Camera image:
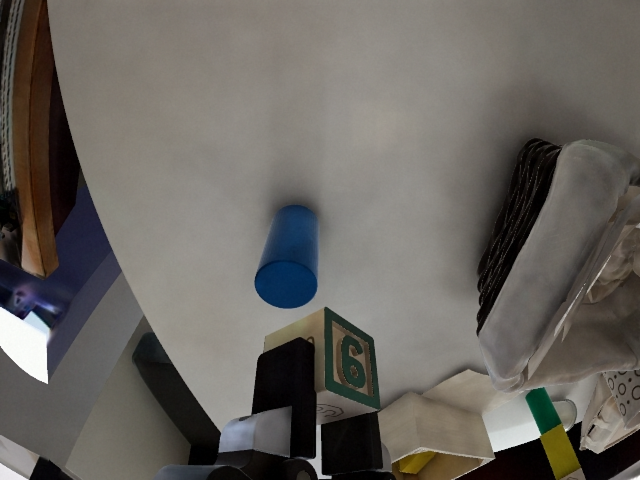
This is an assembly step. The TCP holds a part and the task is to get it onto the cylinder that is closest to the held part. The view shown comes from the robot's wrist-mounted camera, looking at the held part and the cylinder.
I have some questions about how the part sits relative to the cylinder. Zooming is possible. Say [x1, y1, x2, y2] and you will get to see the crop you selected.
[180, 220, 400, 440]
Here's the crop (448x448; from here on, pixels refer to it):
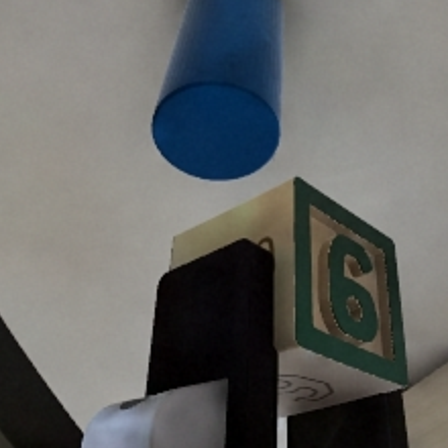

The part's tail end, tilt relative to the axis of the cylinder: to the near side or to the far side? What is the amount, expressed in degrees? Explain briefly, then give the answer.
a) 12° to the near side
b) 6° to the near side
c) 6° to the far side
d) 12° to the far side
Leading end at (284, 238)
30 mm back along its center line: (284, 388)
If it were straight, that would be at (284, 372)
The difference has a component of 19.8 px to the far side
At about 3.09 px/mm, that's 19.8 / 3.09 = 6.4 mm
Its tail end leans asin(6.4 / 30) = 12° that way, so its leading end points to the near side
Answer: d

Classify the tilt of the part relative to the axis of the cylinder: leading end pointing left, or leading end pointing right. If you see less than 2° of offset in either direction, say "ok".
ok

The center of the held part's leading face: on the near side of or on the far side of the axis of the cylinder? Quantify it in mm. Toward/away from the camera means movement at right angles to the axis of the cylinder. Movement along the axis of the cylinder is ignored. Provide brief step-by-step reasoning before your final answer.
Leading end at (284, 238), cylinder at (215, 136)
Gap along the axis ≈ 29.5 mm
Pushed straight on, it lands at (285, 142)
Its miss has a component of 1.2 px to the far side
Scale that way ≈ 3.5 px/mm
Offset = 1.2 / 3.5 = 0.3 mm
Answer: Far side, 0.3 mm
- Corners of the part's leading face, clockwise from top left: (173, 233), (294, 173), (394, 240), (277, 288)
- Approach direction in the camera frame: [0.00, -0.49, 0.87]
